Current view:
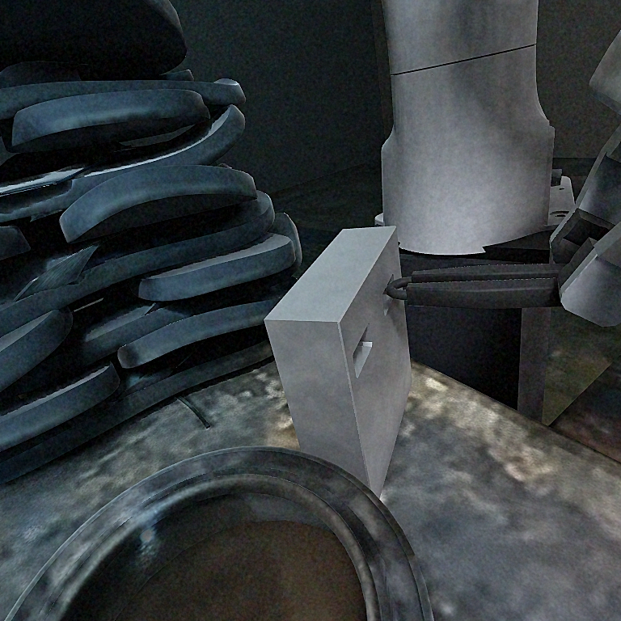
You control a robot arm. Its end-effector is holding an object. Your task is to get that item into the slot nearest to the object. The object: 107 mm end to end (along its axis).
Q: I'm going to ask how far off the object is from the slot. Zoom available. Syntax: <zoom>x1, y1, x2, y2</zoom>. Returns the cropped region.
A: <zoom>300, 150, 590, 440</zoom>
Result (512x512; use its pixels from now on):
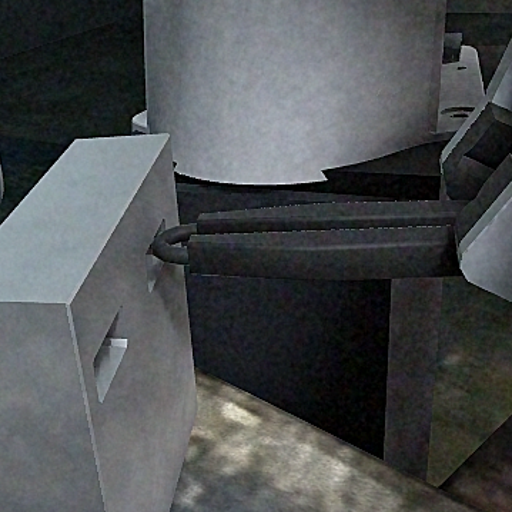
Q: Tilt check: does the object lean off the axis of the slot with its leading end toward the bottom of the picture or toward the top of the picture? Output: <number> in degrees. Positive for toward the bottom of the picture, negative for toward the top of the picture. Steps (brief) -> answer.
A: Leading end at (151, 244)
50 mm back along its center line: (397, 238)
If it were straight, that would be at (397, 243)
The difference has a component of 4.9 px toward the top of the picture
At about 5.02 px/mm, that's 4.9 / 5.02 = 1.0 mm
Its rear end leans asin(1.0 / 50) = 1° that way, so its leading end points toward the bottom of the picture
Answer: 1
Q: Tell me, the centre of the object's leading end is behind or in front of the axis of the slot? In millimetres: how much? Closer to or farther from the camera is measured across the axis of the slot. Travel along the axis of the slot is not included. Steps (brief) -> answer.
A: Leading end at (151, 244), slot at (157, 254)
Gap along the axis ≈ 1.1 mm
Pushed straight in, it lands at (146, 244)
Its miss has a component of 10.5 px toward the viewer
Scale that way ≈ 1.06 px/mm
Offset = 10.5 / 1.06 = 9.9 mm
Answer: In front, 9.9 mm
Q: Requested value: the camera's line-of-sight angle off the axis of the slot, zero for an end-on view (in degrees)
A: 76°
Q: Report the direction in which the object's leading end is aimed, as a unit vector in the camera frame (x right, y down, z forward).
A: [-0.91, 0.00, 0.42]
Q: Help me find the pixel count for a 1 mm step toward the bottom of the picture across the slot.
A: 4.2
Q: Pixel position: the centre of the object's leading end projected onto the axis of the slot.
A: (161, 254)
